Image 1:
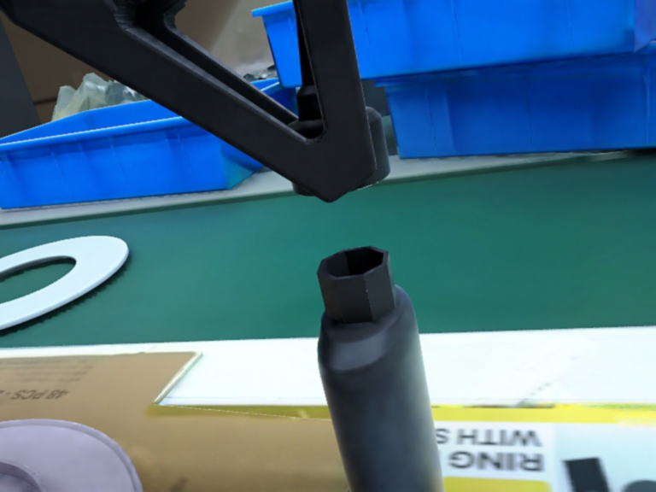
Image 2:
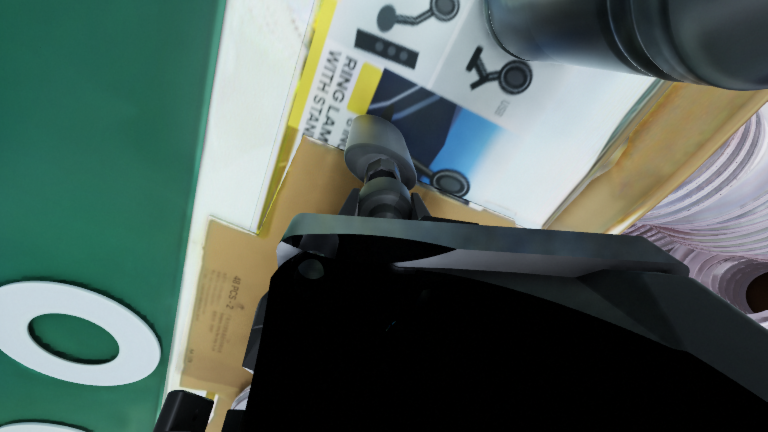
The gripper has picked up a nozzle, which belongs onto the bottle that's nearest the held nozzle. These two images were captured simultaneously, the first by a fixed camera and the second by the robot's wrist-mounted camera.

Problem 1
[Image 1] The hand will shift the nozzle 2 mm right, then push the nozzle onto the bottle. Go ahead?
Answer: No. That move goes the wrong way. Move the nozzle 2 mm left. Then push it straight on.

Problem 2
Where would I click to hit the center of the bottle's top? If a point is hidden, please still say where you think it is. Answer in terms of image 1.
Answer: [353, 262]

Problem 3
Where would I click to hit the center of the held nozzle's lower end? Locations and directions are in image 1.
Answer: [341, 180]

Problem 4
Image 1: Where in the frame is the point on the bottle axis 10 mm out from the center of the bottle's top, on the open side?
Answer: [346, 229]

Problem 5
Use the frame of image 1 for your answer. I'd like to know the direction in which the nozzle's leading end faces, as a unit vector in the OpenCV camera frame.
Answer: [0.21, 0.92, 0.34]

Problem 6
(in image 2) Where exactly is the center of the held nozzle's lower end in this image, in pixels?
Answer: [384, 200]

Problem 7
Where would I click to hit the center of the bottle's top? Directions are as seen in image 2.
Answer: [382, 183]

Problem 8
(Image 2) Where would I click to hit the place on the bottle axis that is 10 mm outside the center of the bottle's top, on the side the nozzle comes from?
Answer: [383, 191]

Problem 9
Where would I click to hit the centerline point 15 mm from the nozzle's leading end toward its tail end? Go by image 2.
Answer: [384, 215]

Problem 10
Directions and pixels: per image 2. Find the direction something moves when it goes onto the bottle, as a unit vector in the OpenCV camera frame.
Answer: [-0.04, -0.51, 0.86]

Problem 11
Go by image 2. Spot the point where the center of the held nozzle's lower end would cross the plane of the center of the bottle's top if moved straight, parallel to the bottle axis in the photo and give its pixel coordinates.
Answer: [382, 181]

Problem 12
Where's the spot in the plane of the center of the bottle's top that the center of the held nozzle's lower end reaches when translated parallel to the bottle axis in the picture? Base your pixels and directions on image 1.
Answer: [358, 260]
